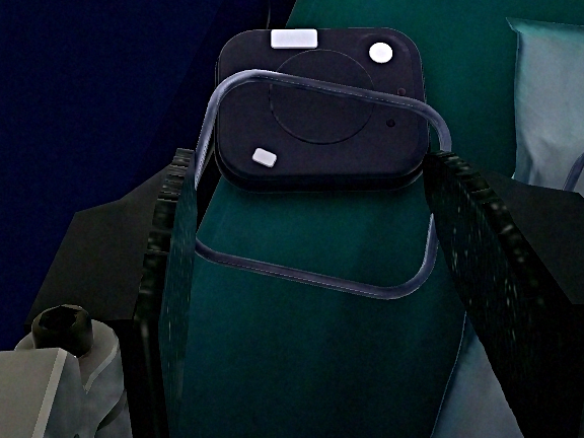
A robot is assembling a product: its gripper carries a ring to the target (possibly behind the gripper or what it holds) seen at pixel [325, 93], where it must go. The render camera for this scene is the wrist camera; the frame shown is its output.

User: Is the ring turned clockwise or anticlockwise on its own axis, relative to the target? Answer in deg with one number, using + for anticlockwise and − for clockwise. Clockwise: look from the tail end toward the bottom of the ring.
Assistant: -11
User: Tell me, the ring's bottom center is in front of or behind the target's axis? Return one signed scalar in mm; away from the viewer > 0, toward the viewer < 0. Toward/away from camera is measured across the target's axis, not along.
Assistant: -21.5
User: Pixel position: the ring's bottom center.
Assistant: (317, 180)
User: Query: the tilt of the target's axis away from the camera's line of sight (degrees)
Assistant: 28
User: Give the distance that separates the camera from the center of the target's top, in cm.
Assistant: 14.9 cm
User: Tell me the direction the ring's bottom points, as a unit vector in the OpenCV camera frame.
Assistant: [0.01, 0.36, 0.93]
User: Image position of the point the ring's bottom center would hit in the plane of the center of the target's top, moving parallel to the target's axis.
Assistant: (314, 197)
